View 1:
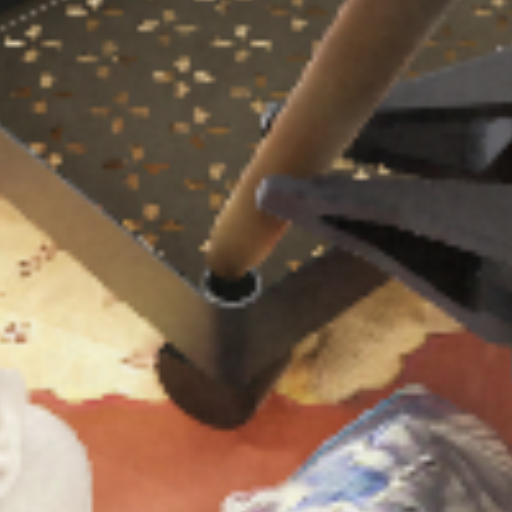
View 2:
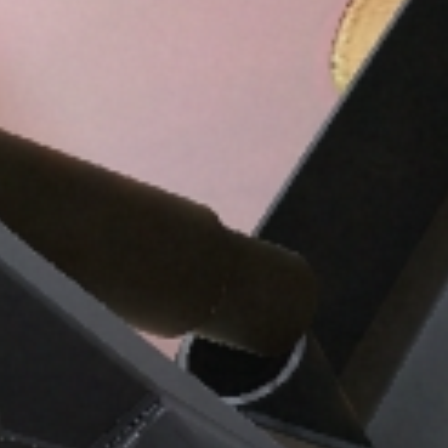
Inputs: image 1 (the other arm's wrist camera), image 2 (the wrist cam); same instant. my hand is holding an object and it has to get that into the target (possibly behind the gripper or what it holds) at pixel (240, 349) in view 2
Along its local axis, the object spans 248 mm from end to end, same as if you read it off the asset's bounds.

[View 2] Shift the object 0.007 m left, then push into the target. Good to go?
No. Tilt the object's tail end 28 deg right and 8 deg away from the camera, pivoting on its bottom. Then make that move, and guide it straight in.
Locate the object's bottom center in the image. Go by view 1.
[228, 257]
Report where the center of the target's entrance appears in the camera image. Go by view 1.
[231, 283]
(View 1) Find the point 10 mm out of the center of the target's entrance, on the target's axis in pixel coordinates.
[232, 259]
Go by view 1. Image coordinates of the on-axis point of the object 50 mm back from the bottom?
[265, 201]
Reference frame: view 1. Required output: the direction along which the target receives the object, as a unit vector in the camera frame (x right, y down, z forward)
[-0.02, 0.67, 0.74]
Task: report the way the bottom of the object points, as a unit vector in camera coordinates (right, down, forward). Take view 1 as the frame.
[-0.21, 0.25, 0.95]
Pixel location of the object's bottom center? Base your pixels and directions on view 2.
[278, 303]
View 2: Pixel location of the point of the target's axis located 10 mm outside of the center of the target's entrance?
[209, 299]
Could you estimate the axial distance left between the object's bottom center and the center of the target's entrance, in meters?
0.004 m
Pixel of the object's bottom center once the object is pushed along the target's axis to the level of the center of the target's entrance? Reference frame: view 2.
[288, 321]
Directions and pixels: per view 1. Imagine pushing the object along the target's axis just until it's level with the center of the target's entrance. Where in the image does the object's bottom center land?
[228, 265]
